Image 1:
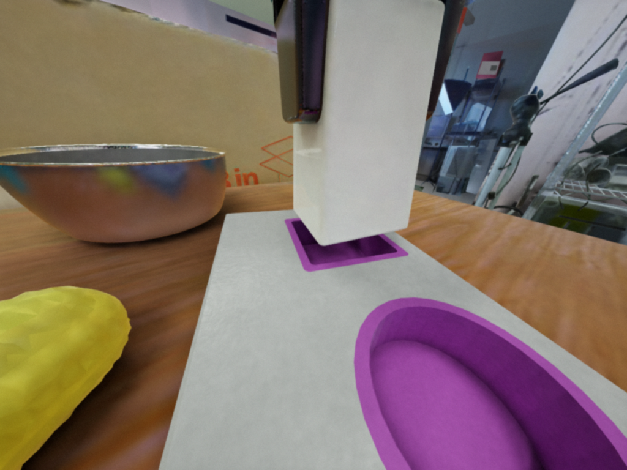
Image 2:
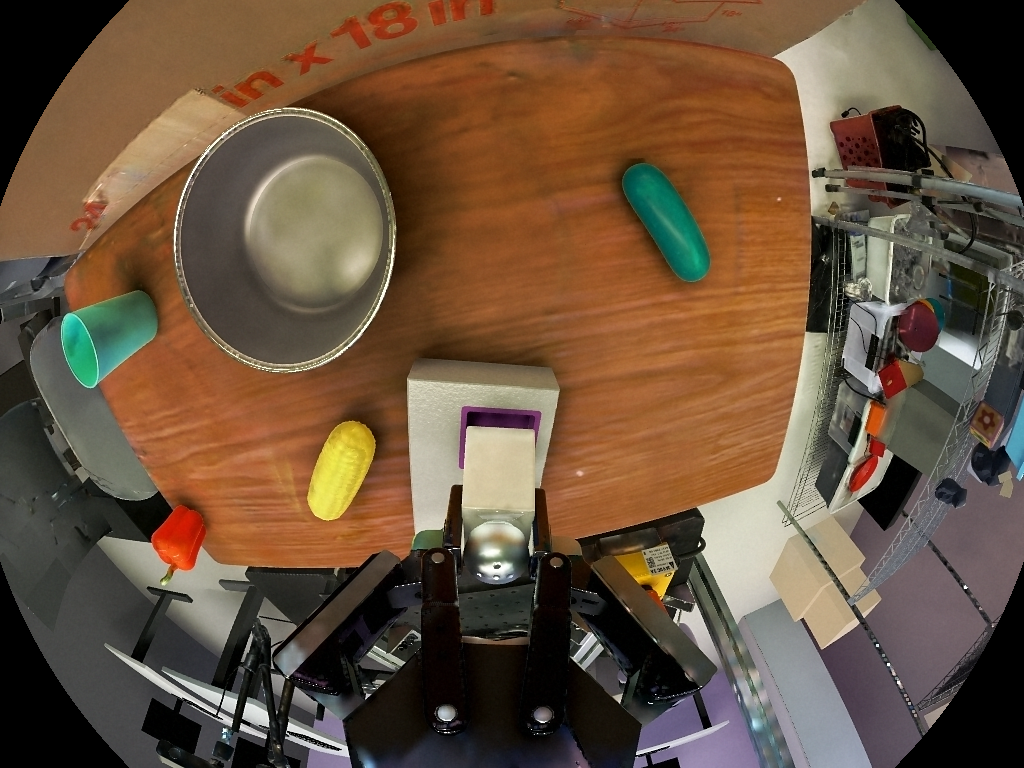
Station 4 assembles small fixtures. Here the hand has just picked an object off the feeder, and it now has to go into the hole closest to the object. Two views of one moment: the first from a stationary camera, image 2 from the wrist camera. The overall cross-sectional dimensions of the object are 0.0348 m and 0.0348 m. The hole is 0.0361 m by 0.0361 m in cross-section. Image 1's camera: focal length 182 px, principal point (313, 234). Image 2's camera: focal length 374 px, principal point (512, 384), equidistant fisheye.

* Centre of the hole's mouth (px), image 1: (338, 234)
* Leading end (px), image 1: (343, 218)
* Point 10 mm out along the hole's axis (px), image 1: (341, 213)
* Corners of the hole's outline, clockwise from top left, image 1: (290, 221), (354, 216), (399, 251), (311, 265)
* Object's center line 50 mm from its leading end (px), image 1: (355, 55)
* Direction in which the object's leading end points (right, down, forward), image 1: [0.01, 0.87, 0.49]
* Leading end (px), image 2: (499, 454)
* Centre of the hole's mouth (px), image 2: (498, 441)
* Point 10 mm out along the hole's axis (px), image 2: (499, 452)
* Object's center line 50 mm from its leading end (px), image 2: (497, 522)
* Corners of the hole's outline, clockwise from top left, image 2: (467, 411), (535, 415), (526, 468), (464, 465)
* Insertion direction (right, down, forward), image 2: [-0.07, -0.45, 0.89]
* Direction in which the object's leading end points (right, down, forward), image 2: [-0.01, -0.43, 0.90]
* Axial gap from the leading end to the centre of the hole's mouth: 9 mm
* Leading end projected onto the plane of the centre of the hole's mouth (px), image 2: (498, 444)
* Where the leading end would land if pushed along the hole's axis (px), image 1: (341, 236)
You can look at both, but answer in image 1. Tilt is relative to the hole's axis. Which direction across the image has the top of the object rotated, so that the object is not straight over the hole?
Left
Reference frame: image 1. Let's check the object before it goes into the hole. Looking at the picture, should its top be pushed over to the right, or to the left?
Right
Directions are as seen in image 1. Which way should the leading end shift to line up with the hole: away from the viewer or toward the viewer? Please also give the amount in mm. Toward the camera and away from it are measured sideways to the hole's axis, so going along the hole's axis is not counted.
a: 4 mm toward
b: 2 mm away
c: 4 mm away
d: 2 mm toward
b
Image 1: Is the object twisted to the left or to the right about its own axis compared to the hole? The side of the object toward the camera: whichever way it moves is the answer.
Right
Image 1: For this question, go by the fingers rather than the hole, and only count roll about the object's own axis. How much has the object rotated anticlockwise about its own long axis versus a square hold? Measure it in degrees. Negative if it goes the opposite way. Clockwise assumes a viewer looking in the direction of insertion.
0
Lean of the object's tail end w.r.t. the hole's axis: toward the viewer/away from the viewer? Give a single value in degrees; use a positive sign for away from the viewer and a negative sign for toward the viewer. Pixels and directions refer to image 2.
-2
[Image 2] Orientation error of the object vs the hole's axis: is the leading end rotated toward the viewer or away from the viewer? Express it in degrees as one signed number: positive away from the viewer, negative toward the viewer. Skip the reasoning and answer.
2
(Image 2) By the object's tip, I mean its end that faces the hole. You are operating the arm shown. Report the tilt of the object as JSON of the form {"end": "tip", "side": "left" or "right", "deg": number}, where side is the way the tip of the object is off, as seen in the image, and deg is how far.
{"end": "tip", "side": "right", "deg": 3}
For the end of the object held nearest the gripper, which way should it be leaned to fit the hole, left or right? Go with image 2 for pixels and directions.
right
